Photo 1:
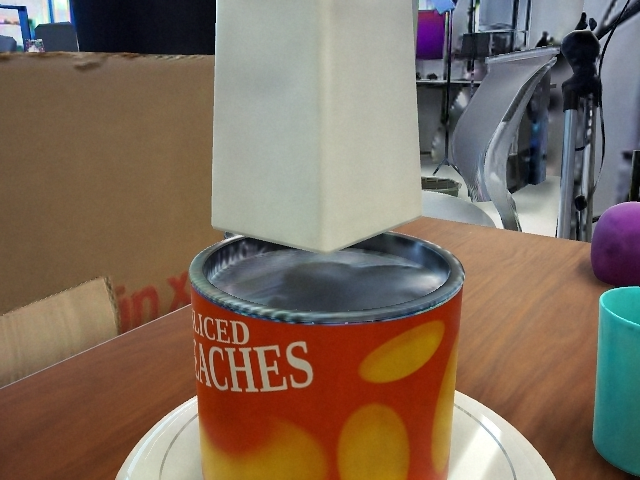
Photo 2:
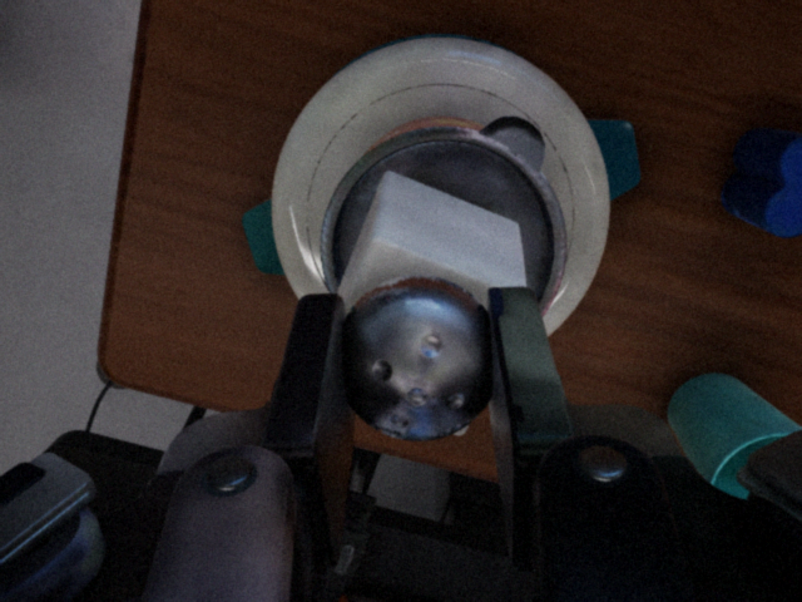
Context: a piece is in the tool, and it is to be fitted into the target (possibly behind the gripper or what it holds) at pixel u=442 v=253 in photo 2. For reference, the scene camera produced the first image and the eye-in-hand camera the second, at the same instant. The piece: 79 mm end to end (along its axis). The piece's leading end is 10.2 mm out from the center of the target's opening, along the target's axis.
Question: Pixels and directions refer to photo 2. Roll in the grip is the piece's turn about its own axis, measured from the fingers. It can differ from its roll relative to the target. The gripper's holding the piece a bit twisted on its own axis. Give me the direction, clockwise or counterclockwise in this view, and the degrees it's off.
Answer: Clockwise, 25°
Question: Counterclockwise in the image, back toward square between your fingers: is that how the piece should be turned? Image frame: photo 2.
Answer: Yes
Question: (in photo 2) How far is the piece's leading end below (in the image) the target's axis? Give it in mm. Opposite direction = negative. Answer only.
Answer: -0.6
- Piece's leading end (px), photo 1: (318, 224)
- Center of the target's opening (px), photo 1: (326, 261)
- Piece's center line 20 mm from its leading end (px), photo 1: (315, 136)
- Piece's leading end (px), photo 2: (425, 261)
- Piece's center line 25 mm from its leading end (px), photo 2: (424, 286)
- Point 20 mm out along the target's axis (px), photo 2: (443, 274)
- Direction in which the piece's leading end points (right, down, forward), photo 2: [0.05, -0.27, 0.96]
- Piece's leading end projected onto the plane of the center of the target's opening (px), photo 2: (426, 251)
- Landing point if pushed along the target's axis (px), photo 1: (318, 266)
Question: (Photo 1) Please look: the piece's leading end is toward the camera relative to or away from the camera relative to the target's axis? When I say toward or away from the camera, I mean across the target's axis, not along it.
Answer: Toward
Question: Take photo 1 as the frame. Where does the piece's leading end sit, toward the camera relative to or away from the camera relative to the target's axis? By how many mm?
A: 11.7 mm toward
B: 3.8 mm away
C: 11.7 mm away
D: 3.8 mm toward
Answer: D
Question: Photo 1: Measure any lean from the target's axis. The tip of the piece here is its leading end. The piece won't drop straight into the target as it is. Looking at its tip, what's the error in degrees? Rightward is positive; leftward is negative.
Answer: +2°
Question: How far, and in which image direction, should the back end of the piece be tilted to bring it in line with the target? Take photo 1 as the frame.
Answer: 2° to the right
